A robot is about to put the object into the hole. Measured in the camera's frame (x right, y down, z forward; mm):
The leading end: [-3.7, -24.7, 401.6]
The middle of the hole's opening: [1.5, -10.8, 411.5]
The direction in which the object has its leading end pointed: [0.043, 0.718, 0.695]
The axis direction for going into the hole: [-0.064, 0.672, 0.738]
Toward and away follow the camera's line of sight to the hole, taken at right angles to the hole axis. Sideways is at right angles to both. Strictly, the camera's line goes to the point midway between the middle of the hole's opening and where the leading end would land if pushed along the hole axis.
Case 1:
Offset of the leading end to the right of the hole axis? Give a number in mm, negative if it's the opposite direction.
-6.5
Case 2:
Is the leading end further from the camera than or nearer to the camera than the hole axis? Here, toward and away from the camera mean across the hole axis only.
further
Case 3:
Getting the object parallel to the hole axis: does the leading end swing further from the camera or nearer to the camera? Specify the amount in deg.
3° further
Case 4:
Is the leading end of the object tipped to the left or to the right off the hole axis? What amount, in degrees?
6° right
